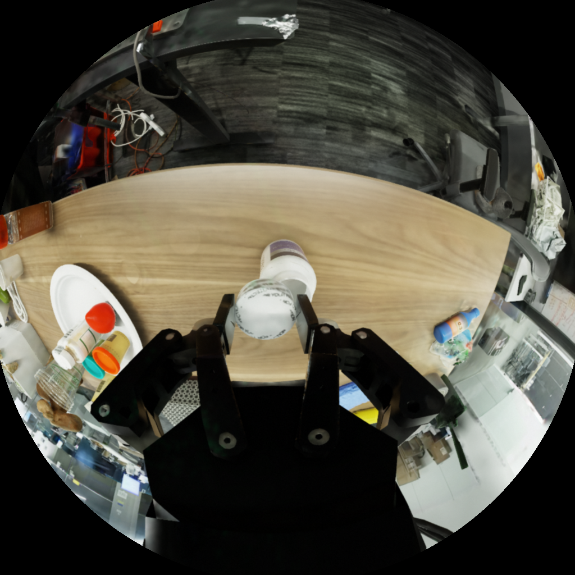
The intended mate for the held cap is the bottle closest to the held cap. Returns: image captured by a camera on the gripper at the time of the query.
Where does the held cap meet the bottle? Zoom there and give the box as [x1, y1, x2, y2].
[180, 200, 360, 380]
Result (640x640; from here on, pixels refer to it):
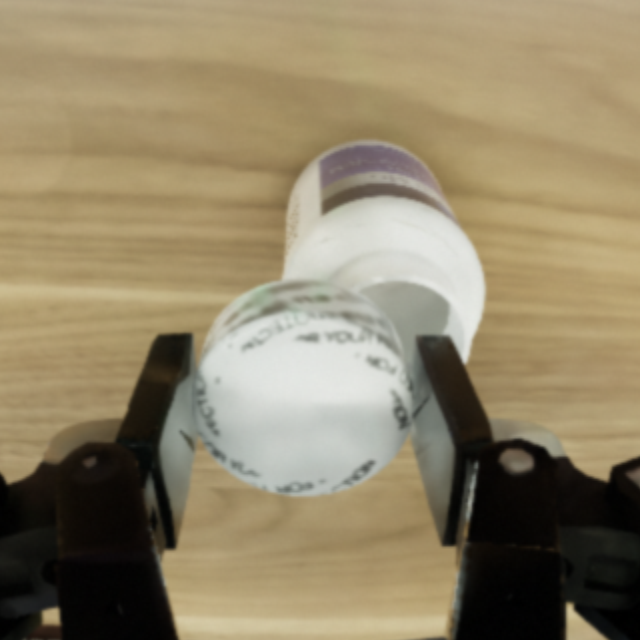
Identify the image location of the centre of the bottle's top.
(394, 345)
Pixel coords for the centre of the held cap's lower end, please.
(303, 365)
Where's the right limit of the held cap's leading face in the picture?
(402, 355)
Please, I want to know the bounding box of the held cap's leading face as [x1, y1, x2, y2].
[203, 275, 401, 444]
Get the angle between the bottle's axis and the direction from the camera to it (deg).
30 degrees
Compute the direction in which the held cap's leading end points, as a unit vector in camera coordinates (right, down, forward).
[-0.10, -0.45, 0.89]
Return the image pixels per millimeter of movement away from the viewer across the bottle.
4.4
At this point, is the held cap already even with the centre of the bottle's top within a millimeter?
No
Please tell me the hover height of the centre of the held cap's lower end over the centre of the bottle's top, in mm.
3 mm
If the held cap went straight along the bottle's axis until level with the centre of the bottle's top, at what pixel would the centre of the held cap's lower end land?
(303, 358)
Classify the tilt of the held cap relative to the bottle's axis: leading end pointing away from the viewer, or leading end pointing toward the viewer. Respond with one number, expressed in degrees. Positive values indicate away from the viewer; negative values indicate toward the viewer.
0
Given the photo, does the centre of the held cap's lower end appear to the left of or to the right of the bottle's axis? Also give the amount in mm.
Left, 18 mm
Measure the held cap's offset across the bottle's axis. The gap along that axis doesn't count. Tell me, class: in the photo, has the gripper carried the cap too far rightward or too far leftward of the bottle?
It has carried it too far leftward.
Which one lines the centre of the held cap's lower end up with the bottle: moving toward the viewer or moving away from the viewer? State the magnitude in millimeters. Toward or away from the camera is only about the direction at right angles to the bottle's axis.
Toward, 1 mm
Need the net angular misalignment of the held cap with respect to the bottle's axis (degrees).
1 degree
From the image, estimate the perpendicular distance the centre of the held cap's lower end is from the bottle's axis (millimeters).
18 mm
